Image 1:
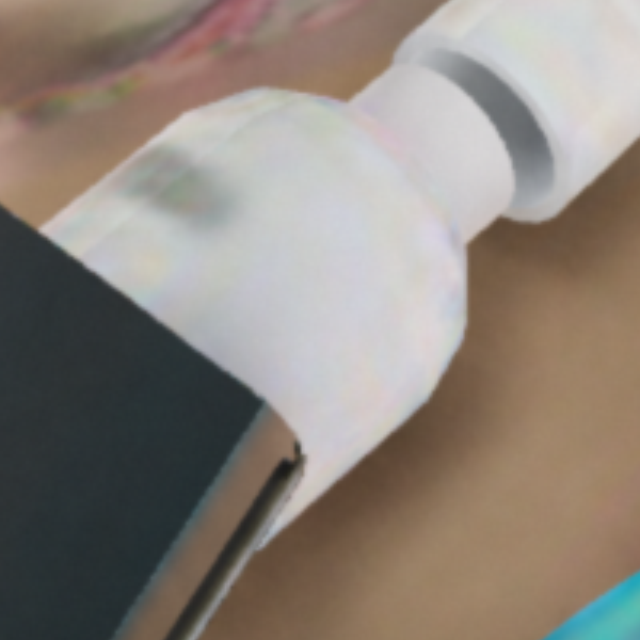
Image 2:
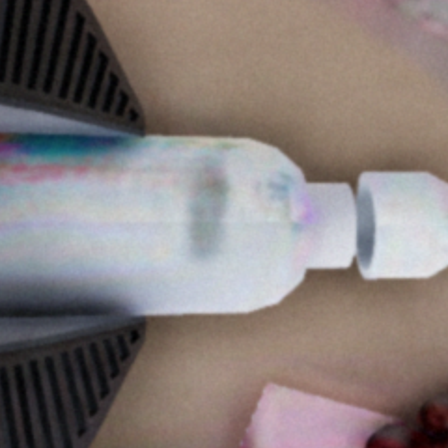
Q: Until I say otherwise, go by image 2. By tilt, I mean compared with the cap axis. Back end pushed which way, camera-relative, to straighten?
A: Away from the camera.
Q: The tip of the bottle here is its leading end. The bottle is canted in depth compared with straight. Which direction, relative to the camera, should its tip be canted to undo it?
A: Toward the camera
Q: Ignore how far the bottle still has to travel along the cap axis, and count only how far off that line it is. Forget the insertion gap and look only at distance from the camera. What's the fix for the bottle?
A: Move it away from the camera.
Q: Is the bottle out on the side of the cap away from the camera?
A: No
